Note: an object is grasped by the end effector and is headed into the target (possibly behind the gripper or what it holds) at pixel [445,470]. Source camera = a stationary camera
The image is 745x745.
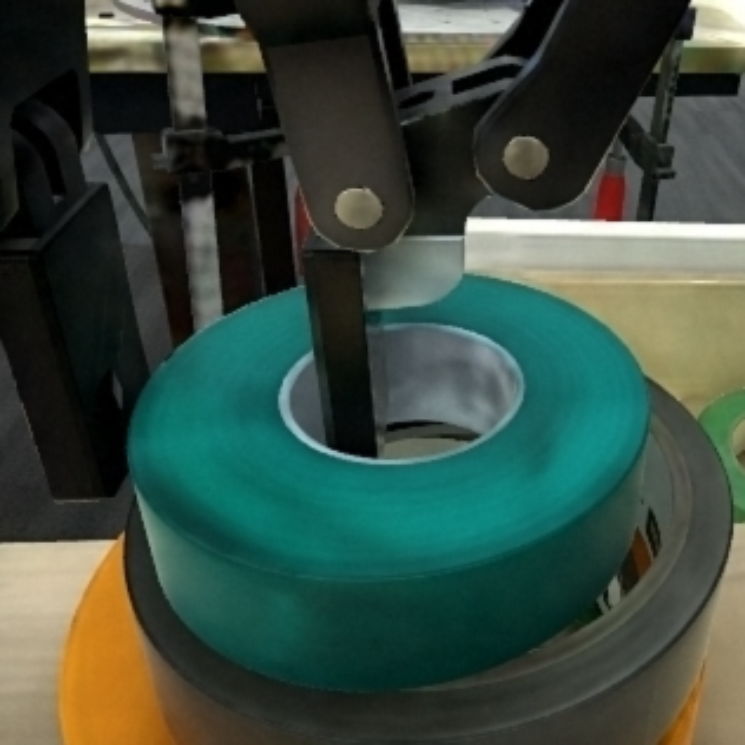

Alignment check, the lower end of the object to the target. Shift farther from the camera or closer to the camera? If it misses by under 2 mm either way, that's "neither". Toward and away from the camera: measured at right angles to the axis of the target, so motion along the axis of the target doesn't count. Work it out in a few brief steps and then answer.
Lower end at (410, 486), target at (445, 470)
Gap along the axis ≈ 1.2 mm
Pushed straight in, it lands at (410, 491)
Its miss has a component of 18.6 px closer to the camera
Scale that way ≈ 4.2 px/mm
Offset = 18.6 / 4.2 = 4.4 mm
Final answer: Farther
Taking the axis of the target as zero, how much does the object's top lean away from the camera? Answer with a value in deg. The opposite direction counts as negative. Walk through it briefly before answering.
Lower end at (410, 486)
10 mm back along its center line: (407, 436)
If it were straight, that would be at (408, 436)
The difference has a component of 0.1 px closer to the camera
At about 4.17 px/mm, that's 0.1 / 4.17 = 0.0 mm
Its top leans asin(0.0 / 10) = 0° that way
Final answer: 0
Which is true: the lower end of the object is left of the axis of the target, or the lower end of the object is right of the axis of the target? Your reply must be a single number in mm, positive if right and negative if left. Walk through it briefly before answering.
Lower end at (410, 486), target at (445, 470)
Gap along the axis ≈ 1.2 mm
Pushed straight in, it lands at (410, 491)
Its miss has a component of 35.3 px left
Scale that way ≈ 6.29 px/mm
Offset = 35.3 / 6.29 = 5.6 mm
Final answer: -5.6
